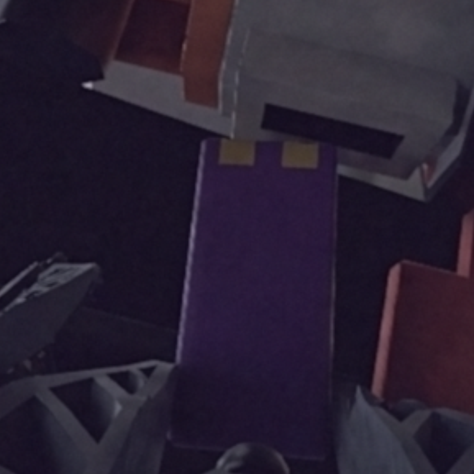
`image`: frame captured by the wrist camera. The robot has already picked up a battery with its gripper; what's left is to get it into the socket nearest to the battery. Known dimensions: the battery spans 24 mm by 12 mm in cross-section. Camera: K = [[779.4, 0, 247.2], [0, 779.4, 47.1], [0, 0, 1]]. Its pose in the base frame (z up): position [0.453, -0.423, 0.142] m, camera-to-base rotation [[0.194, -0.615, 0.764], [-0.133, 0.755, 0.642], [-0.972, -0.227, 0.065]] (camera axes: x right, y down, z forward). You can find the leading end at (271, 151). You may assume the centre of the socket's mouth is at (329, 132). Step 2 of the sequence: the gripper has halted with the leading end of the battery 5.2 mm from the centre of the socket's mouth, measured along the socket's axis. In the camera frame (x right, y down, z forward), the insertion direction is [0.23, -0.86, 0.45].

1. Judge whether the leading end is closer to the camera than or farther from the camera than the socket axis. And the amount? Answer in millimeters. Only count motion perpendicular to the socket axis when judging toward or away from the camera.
farther, 2.3 mm
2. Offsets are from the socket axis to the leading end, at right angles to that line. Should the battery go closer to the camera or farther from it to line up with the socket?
Closer
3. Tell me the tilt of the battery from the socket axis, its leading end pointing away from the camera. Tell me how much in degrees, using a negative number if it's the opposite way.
1
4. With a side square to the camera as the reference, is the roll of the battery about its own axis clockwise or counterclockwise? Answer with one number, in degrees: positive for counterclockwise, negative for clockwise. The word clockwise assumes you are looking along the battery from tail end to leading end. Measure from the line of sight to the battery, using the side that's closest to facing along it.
5
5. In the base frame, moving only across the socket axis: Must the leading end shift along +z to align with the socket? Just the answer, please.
no
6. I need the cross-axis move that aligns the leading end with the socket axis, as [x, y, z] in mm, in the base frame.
[-1.0, -2.4, -9.5]
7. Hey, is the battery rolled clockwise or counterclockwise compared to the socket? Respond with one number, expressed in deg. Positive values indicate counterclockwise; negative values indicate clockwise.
8
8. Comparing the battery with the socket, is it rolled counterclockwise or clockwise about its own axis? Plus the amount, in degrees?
counterclockwise, 8°
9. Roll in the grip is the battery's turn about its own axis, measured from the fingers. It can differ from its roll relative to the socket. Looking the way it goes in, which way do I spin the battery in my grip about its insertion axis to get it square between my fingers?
Clockwise
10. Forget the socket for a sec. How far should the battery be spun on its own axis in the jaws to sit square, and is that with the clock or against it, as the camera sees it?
8 degrees with the clock
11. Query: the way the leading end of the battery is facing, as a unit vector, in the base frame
[0.92, -0.37, 0.15]
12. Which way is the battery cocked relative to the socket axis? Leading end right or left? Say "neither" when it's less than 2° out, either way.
left
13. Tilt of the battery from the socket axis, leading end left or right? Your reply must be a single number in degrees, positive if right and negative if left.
-9
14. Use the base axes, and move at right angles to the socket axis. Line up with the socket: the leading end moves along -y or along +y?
-y
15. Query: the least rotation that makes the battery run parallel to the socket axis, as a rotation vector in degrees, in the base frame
[3, 8, -1]
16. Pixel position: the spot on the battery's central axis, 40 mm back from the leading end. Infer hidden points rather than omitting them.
(254, 389)
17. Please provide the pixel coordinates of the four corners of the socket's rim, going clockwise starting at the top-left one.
(264, 101), (407, 135), (390, 160), (259, 128)
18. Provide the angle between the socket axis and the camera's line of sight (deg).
68°
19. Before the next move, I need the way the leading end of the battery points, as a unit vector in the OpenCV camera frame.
[0.08, -0.88, 0.47]
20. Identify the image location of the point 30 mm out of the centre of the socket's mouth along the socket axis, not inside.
(296, 298)
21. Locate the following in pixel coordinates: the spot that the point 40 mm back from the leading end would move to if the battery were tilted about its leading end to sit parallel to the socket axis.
(216, 382)
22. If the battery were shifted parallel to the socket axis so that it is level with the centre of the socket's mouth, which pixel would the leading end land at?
(277, 125)
